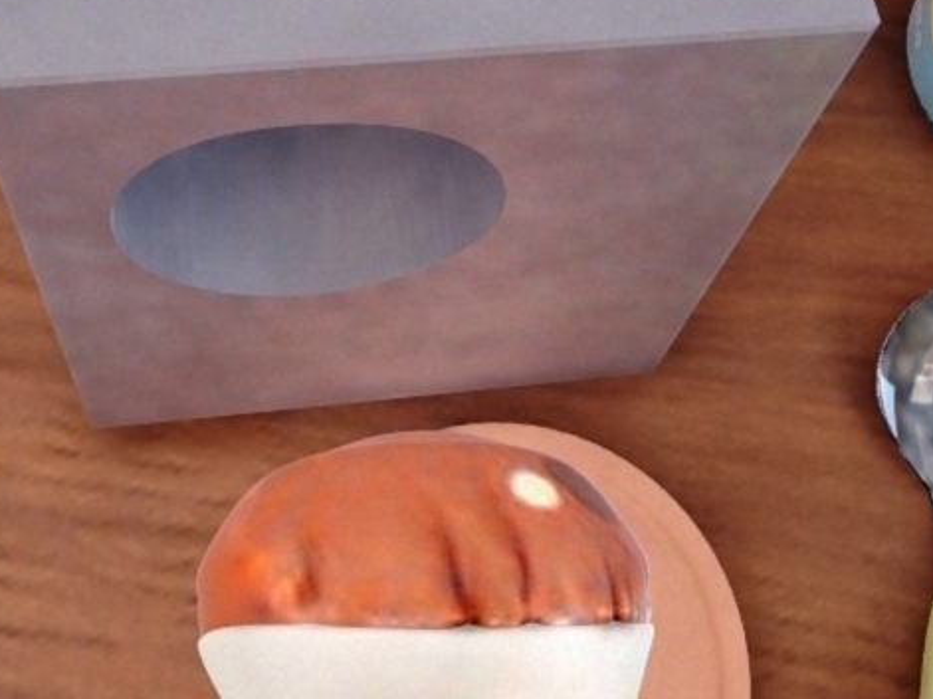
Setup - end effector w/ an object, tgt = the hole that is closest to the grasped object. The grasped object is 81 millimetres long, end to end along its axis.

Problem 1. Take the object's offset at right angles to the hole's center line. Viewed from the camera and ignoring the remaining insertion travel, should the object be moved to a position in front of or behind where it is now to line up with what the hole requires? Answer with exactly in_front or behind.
behind
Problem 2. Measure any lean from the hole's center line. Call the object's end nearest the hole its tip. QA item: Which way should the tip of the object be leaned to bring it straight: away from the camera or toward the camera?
The tip should be leaned 2° away from the camera.
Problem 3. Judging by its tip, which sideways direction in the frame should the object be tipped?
Left
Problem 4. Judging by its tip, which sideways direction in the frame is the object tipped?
Right
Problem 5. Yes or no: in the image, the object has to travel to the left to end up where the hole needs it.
Yes
